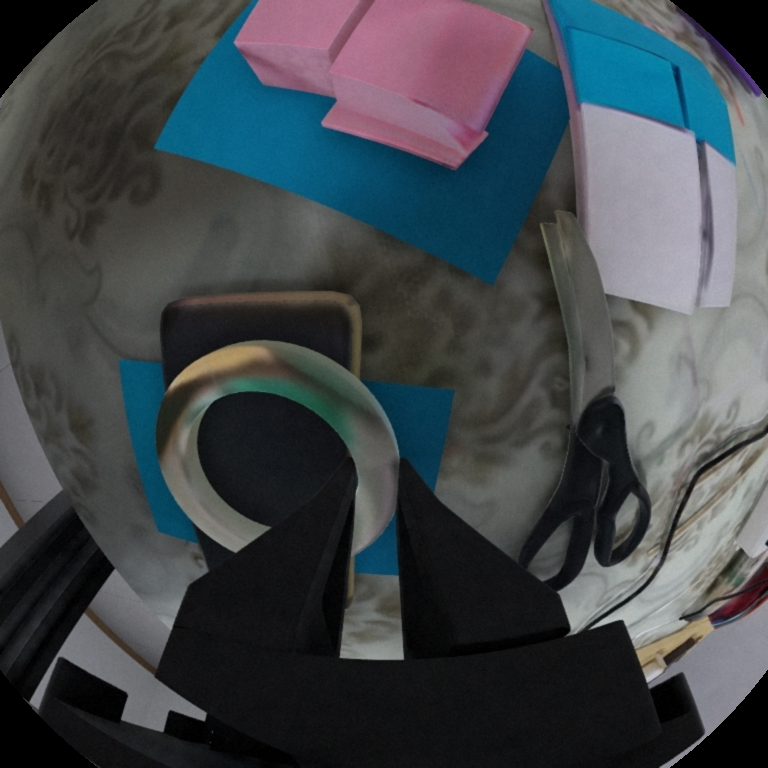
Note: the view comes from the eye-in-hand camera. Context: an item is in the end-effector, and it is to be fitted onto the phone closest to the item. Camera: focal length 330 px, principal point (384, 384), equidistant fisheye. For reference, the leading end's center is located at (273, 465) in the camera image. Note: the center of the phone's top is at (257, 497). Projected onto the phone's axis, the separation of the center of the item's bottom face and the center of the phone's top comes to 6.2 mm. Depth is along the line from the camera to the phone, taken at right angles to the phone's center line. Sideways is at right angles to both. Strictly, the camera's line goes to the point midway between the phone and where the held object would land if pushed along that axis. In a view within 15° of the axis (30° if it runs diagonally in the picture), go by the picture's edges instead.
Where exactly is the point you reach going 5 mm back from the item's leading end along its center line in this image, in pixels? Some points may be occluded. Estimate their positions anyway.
(269, 472)
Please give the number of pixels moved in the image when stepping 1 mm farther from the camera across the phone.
1.6
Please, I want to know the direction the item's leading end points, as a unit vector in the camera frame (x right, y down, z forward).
[-0.01, -0.30, 0.95]
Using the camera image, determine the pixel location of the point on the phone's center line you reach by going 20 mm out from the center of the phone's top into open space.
(241, 528)
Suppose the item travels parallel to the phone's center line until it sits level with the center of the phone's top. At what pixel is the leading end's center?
(277, 457)
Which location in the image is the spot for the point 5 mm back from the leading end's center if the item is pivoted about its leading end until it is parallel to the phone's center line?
(269, 472)
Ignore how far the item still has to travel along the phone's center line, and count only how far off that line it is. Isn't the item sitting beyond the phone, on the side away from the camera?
No
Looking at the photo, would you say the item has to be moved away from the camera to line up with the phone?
Yes
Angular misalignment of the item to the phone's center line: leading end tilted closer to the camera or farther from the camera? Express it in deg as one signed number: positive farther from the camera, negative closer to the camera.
0.8
